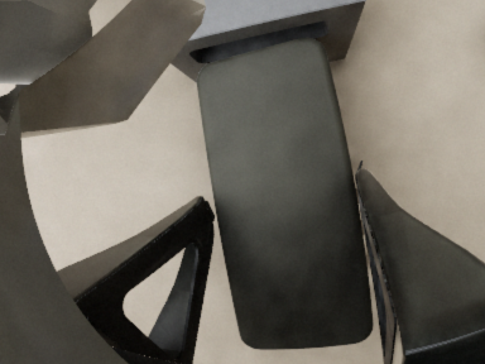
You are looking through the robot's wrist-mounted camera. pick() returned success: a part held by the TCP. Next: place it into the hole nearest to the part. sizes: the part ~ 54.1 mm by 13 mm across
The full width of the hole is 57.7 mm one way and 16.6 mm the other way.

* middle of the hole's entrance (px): [260, 43]
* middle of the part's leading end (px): [257, 52]
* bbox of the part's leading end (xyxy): [202, 34, 314, 68]
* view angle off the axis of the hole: 68 degrees
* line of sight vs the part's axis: 71 degrees
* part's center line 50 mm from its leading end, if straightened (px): [281, 175]
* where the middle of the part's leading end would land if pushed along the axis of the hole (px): [256, 45]
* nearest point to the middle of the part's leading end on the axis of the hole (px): [261, 50]

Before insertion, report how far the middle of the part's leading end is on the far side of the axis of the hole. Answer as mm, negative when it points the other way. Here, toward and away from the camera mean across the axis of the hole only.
2.0

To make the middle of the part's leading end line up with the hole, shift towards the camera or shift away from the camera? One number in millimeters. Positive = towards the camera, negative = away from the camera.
2.0

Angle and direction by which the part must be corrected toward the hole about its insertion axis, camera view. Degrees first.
8° clockwise

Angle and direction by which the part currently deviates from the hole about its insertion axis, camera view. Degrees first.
8° counterclockwise
